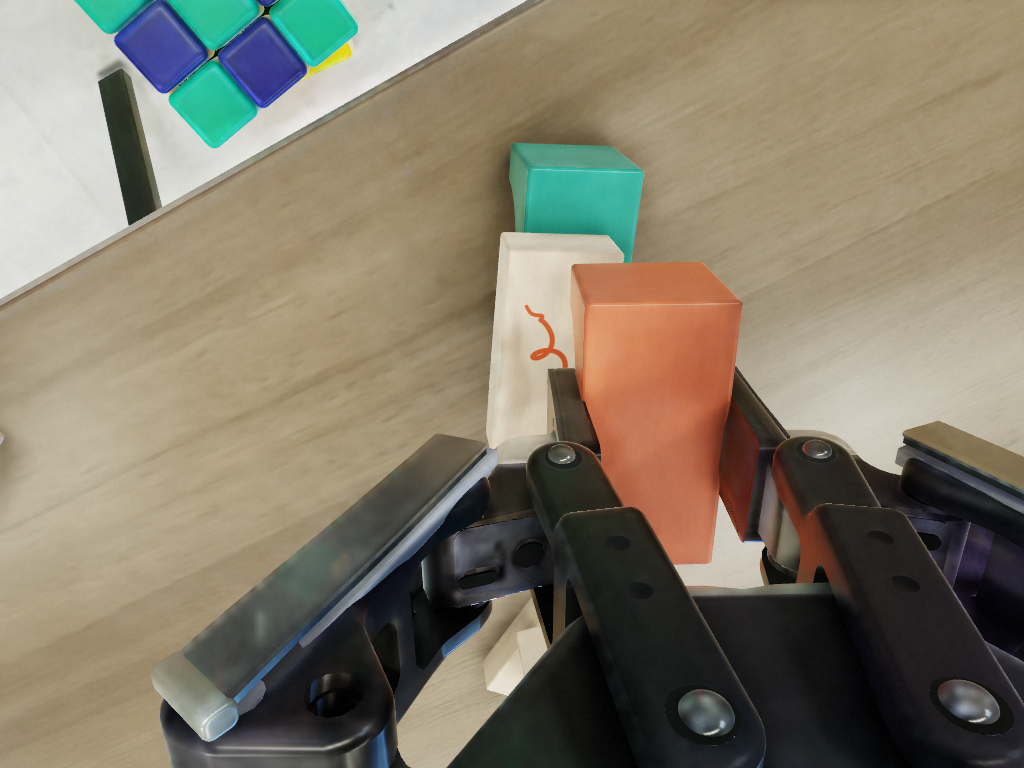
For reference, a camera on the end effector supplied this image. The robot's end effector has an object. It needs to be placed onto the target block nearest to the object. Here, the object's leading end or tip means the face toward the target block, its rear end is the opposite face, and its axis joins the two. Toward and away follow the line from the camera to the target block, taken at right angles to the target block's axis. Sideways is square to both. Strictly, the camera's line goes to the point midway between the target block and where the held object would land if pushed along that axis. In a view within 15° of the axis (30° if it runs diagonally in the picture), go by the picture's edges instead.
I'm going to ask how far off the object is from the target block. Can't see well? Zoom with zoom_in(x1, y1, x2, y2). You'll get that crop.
zoom_in(390, 50, 910, 570)
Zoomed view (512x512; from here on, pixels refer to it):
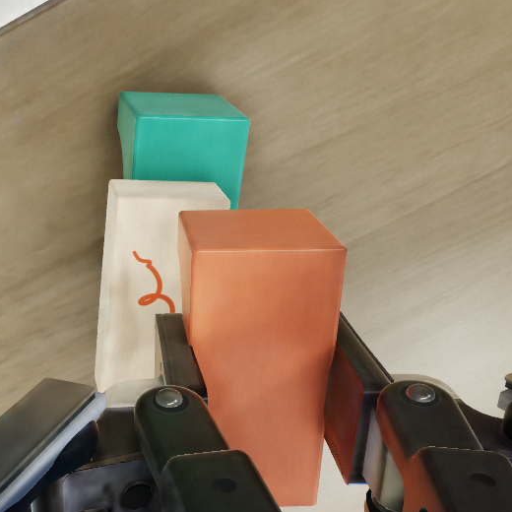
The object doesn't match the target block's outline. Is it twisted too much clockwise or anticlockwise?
anticlockwise
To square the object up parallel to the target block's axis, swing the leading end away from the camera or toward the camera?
toward
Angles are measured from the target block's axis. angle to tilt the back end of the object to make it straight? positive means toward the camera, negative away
-9°
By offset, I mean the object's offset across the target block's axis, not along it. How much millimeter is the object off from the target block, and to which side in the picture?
14.1 mm to the right
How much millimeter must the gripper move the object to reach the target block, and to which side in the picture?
14.1 mm to the left
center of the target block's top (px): (162, 309)
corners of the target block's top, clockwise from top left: (116, 196), (233, 199), (200, 404), (99, 406)
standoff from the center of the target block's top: 17.9 mm
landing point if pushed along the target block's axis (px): (216, 297)
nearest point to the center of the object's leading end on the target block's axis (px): (177, 344)
